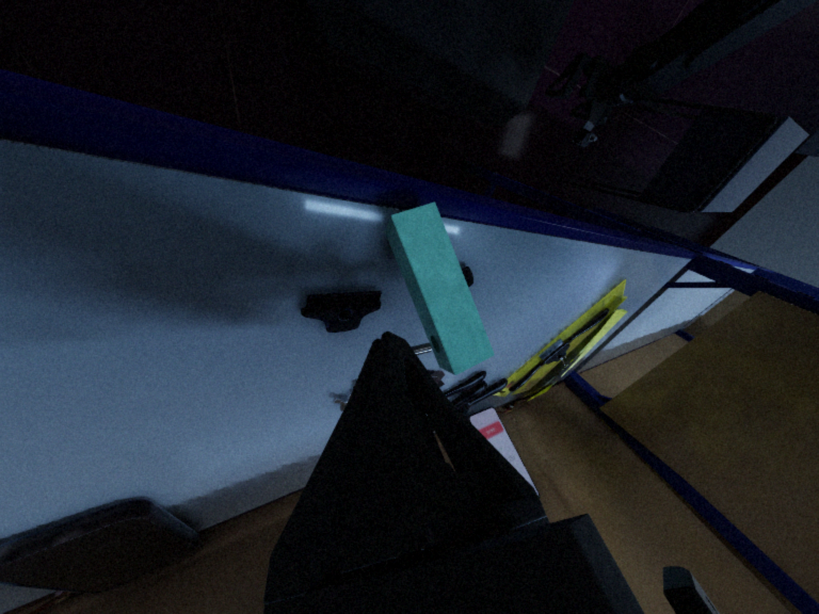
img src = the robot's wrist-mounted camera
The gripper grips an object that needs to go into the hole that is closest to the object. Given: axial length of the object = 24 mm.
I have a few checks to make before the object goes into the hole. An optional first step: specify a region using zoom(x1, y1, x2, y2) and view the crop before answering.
zoom(370, 290, 480, 400)
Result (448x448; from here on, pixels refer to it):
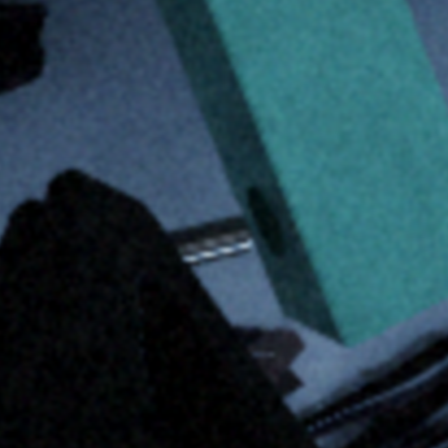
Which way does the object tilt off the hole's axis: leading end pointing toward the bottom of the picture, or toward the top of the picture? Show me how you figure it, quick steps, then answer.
Leading end at (248, 232)
10 mm back along its center line: (173, 250)
If it were straight, that would be at (178, 265)
The difference has a component of 16.2 px toward the top of the picture
At about 8.08 px/mm, that's 16.2 / 8.08 = 2.0 mm
Its tail end leans asin(2.0 / 10) = 12° that way, so its leading end points toward the bottom of the picture
Answer: Down
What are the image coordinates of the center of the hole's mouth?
(265, 221)
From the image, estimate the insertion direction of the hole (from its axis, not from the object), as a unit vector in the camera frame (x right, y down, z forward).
[0.90, -0.37, 0.24]
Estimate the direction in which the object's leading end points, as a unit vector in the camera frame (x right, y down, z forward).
[0.96, -0.19, 0.19]
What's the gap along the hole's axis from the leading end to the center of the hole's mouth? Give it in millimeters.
3.3 mm
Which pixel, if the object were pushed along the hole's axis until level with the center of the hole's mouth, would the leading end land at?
(270, 222)
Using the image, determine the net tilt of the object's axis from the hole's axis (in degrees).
12
